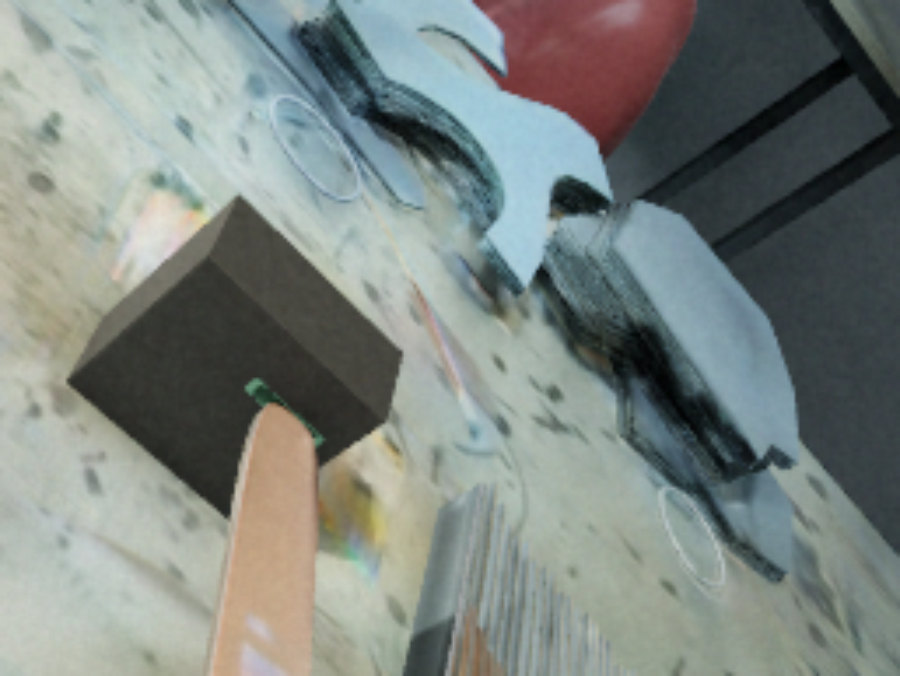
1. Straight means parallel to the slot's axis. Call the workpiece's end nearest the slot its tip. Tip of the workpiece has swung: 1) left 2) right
1
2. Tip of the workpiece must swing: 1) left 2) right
2
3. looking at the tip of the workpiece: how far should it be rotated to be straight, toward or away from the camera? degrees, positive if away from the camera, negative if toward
-14°
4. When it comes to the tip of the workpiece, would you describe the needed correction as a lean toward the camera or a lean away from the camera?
Toward
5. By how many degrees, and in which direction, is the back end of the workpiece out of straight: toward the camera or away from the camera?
14°, toward the camera
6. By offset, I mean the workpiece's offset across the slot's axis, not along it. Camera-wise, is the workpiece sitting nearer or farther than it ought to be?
nearer
